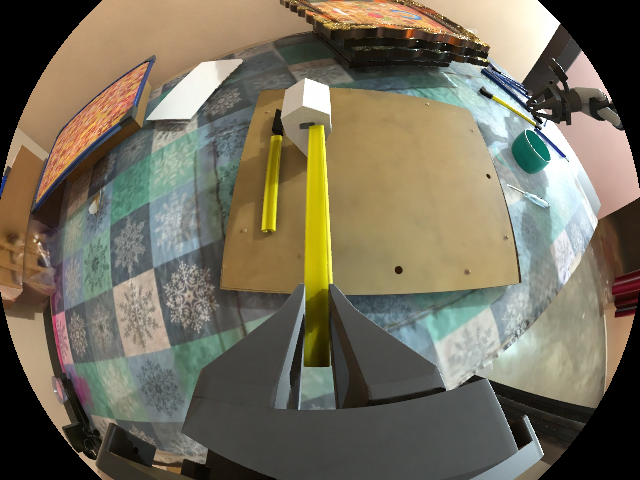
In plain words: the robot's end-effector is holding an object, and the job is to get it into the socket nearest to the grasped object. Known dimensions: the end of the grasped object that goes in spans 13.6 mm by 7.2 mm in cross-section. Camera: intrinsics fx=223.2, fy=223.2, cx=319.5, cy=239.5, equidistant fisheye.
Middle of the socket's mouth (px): (306,125)
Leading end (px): (316,128)
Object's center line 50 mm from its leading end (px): (316,166)
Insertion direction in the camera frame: [0.00, -0.96, 0.29]
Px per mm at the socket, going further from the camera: 0.8
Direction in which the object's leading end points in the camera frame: [-0.01, -0.90, 0.44]
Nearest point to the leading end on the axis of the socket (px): (306,127)
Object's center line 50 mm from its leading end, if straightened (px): (315,173)

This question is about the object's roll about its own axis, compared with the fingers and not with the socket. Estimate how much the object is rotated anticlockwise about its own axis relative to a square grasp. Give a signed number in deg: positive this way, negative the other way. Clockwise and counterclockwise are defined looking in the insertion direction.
7

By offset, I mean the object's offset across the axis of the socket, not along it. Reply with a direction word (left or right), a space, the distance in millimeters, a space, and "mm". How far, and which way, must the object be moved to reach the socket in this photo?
left 8.5 mm

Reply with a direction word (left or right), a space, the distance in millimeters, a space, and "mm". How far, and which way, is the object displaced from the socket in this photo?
right 8.5 mm

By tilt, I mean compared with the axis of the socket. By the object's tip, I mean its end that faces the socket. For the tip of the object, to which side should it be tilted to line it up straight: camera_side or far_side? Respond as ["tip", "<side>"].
["tip", "camera_side"]

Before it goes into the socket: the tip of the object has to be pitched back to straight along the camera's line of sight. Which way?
Toward the lens

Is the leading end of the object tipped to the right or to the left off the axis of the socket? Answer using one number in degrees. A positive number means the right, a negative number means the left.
0

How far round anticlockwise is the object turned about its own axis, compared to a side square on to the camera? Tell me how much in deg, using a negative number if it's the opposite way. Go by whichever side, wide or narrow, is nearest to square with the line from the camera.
6

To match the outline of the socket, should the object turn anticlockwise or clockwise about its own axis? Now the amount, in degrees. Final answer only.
0 deg

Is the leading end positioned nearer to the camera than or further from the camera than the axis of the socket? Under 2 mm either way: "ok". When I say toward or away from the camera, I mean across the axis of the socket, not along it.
ok
